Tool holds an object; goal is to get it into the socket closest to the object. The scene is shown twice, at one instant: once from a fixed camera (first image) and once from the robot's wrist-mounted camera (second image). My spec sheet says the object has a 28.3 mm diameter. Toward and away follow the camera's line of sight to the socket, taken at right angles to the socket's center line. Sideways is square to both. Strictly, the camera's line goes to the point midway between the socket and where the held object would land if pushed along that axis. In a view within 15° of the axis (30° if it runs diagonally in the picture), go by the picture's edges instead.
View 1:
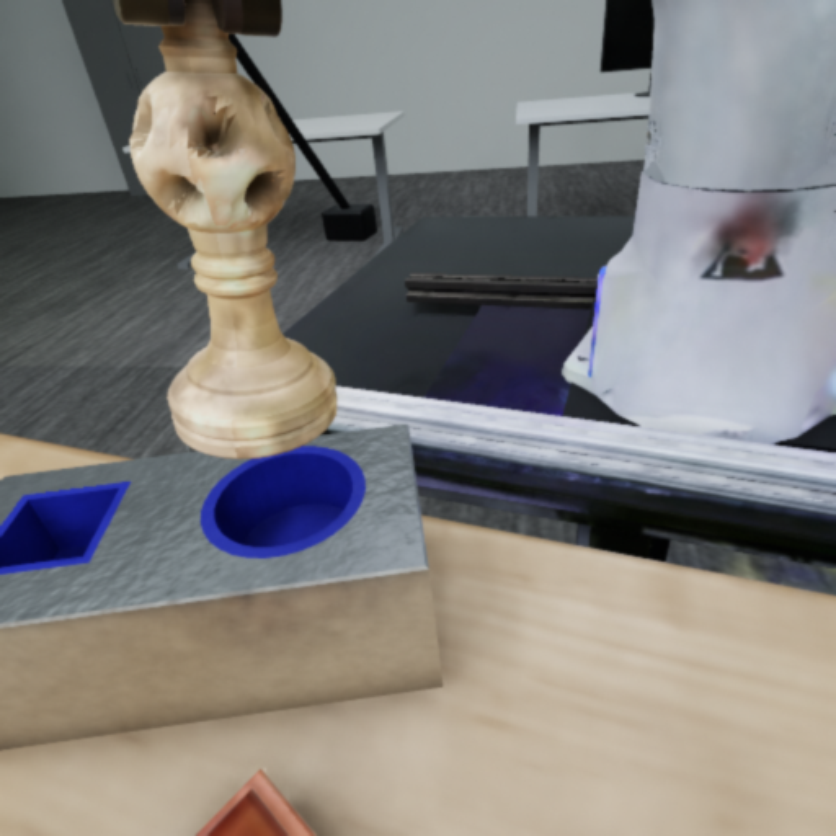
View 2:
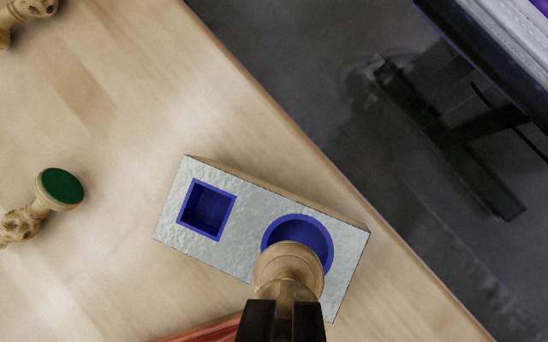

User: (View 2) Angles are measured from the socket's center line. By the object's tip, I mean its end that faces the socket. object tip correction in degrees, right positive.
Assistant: 7

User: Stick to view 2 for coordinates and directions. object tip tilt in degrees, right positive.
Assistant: -7

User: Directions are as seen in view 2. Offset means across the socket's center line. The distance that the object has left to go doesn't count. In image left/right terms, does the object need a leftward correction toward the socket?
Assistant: No

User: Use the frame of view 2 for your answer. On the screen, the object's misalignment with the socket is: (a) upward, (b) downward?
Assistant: (b) downward

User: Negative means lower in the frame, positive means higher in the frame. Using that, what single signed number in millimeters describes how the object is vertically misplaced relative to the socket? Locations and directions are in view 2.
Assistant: -5 mm

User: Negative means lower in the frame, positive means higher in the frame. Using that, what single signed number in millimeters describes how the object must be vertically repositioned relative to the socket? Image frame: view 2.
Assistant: +5 mm

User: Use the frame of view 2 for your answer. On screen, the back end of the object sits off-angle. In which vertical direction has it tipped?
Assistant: Down

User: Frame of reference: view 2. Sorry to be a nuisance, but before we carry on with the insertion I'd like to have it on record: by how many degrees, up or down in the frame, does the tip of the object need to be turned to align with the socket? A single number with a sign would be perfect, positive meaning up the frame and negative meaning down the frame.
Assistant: -2°

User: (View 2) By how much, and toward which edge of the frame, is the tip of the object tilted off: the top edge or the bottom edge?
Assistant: 2° toward the top edge
